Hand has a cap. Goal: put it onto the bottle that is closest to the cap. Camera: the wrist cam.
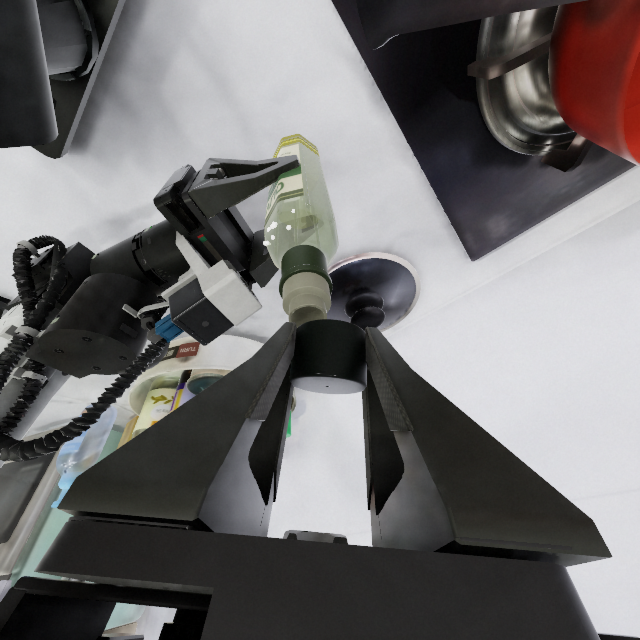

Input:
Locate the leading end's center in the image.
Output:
(330,335)
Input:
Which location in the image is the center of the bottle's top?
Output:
(308,318)
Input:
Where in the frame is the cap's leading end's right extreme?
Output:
(366,337)
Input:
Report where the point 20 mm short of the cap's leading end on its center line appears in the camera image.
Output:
(327,381)
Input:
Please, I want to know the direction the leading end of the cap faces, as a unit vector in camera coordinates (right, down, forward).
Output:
[0.08, -0.89, 0.46]
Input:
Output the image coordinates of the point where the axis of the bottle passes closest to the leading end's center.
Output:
(310,344)
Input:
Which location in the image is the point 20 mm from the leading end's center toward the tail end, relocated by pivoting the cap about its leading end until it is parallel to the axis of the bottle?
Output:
(337,376)
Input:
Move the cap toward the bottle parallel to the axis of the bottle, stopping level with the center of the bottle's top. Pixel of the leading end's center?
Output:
(326,309)
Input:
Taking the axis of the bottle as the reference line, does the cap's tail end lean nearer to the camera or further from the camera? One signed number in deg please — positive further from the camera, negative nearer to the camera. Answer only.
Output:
14
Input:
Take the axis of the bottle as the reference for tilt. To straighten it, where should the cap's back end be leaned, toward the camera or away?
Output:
It should be leaned toward the camera.
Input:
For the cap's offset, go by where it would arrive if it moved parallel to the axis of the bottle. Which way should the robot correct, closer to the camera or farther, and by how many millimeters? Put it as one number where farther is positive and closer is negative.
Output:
+4.6 mm
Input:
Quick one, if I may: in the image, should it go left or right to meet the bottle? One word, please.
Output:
left
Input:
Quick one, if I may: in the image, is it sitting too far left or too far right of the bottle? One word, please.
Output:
right
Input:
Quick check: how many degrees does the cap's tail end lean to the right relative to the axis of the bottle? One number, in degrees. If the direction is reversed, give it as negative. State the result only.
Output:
-11
